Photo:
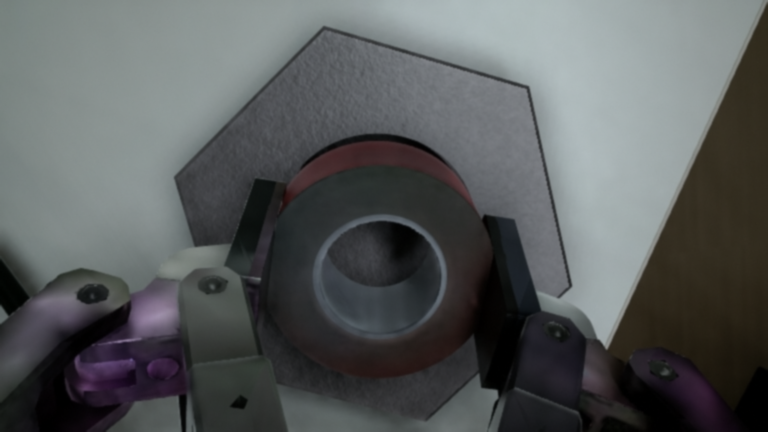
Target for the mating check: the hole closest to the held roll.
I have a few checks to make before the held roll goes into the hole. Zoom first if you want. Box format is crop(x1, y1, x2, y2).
crop(220, 42, 610, 432)
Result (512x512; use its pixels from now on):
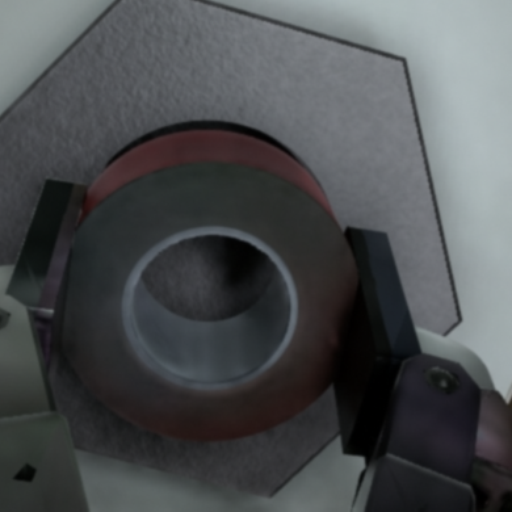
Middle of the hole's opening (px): (206, 250)
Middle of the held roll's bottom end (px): (205, 259)
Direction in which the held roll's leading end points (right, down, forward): [-0.04, -0.33, 0.94]
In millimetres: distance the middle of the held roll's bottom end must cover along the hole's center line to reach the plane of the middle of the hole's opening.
Hard to tell when looking along the axis: roughly 0 to 17 mm. A look from the side would settle it.
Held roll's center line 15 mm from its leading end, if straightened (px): (206, 274)
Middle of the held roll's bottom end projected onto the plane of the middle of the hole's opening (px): (204, 250)
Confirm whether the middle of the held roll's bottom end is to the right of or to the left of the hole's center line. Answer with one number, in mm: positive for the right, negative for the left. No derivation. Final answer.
-0.4
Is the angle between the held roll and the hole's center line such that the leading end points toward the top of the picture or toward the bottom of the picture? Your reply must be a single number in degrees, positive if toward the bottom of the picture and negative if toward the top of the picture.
-11
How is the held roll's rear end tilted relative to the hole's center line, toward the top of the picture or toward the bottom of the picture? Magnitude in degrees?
11° down
